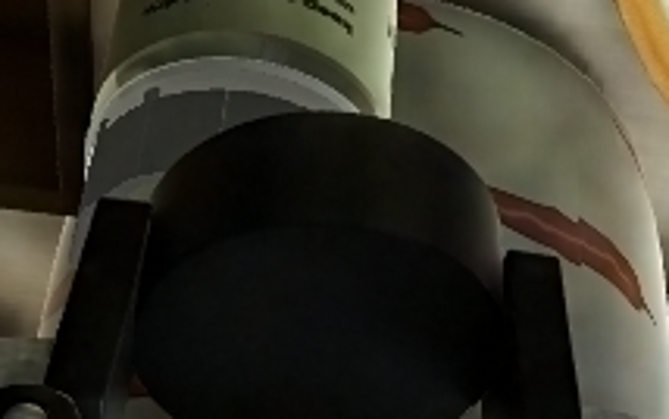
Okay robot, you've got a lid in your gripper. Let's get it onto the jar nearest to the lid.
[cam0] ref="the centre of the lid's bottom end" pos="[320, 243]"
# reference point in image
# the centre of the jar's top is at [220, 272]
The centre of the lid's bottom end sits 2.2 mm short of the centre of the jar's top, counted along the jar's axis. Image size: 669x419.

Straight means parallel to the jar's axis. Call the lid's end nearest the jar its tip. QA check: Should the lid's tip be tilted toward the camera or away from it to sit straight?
The tip should be tilted 3° toward the camera.

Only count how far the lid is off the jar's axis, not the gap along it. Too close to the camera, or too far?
Too close.

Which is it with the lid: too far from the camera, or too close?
Too close to the camera, 12 mm.

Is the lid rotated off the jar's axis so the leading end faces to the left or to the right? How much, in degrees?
left, 3°
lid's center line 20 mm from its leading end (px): [316, 356]
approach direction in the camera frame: [0.08, -0.76, 0.64]
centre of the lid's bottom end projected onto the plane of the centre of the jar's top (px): [321, 232]
